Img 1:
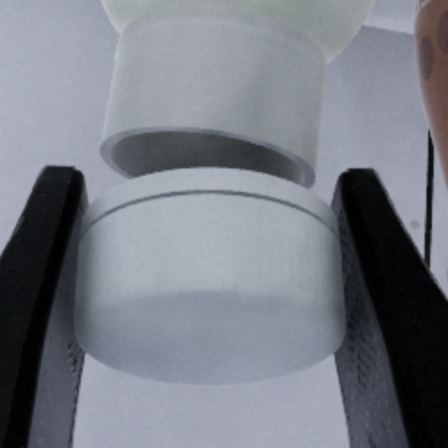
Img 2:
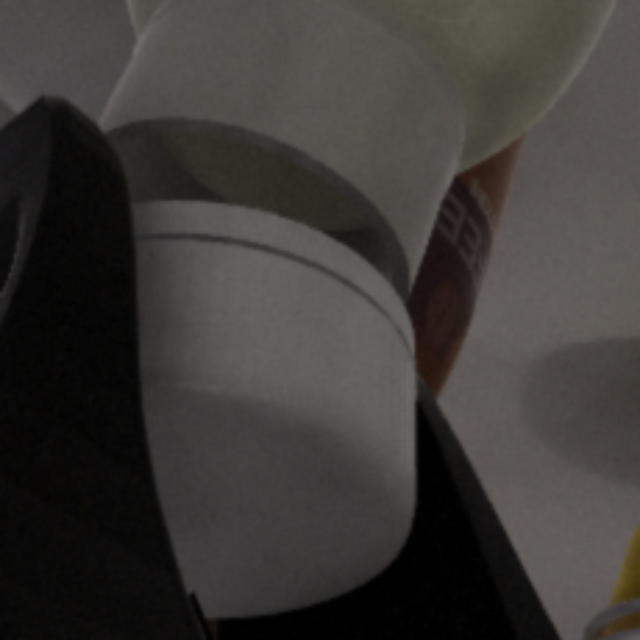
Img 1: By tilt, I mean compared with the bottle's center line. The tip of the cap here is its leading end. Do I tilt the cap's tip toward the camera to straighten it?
Yes.

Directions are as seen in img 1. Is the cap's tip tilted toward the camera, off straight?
No.

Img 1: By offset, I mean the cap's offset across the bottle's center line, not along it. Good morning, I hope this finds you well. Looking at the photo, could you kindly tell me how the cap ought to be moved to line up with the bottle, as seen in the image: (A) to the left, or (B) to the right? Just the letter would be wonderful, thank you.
A

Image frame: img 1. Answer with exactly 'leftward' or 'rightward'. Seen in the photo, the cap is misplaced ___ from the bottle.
rightward

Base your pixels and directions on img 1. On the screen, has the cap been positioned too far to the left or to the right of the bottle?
It has been positioned too far to the right.

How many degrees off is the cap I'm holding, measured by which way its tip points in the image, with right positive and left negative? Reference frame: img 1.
-6°

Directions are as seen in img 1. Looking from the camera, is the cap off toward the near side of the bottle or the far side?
Far side
